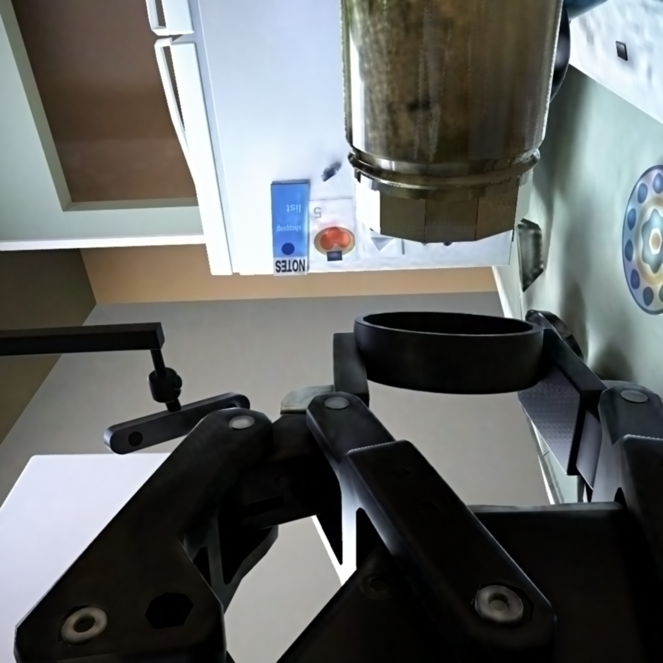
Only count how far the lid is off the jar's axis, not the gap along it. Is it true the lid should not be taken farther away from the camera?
No
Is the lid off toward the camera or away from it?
toward
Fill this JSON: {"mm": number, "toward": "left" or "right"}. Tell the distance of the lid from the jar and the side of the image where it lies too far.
{"mm": 3.2, "toward": "right"}
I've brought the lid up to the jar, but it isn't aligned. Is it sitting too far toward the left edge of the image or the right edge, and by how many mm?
The right edge, 3.2 mm
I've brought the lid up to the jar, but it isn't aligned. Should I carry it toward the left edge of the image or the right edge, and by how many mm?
The left edge, 3.2 mm
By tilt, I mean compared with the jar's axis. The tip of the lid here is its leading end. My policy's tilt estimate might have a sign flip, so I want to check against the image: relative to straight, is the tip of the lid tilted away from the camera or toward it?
The tip is tilted away from the camera.
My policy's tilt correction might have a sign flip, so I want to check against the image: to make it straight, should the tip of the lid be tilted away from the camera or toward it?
The tip should be tilted toward the camera.
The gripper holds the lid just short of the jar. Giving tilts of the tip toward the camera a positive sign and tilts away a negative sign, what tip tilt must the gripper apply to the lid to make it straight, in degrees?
+25.4°
